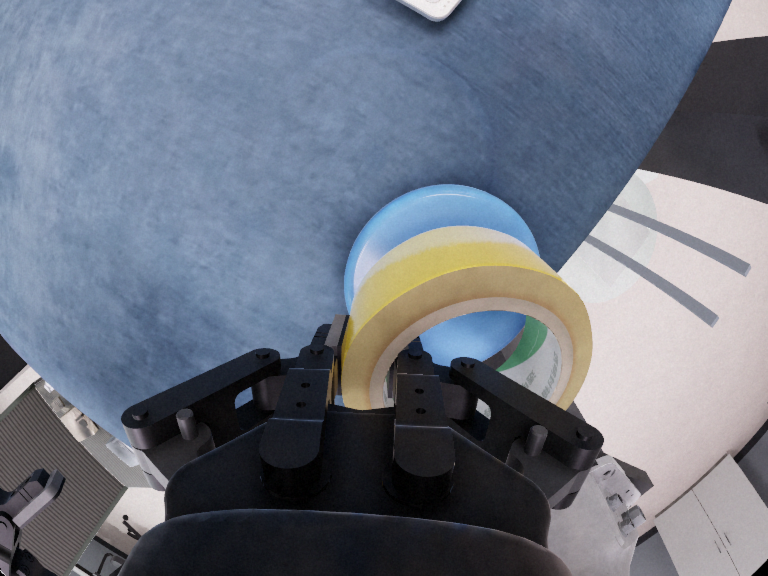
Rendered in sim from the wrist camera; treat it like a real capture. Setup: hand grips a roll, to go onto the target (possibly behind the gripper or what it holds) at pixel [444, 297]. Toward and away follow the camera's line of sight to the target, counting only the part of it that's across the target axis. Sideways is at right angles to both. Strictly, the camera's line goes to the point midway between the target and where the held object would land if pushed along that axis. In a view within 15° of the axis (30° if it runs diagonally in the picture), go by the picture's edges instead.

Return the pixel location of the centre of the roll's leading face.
[455, 326]
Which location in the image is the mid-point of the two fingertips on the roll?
[367, 340]
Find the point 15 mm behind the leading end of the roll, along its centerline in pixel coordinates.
[461, 343]
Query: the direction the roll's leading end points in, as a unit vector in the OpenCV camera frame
[-0.01, -0.45, 0.89]
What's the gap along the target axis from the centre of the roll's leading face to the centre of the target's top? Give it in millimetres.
6.3 mm
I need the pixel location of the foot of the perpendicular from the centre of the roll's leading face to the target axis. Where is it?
[446, 303]
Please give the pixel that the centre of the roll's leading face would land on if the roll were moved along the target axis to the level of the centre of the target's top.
[453, 320]
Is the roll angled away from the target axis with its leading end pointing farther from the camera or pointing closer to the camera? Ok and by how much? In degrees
3 degrees closer
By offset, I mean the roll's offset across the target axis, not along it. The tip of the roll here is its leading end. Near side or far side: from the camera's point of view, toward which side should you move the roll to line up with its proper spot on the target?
Near side
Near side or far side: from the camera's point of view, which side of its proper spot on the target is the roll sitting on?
Far side
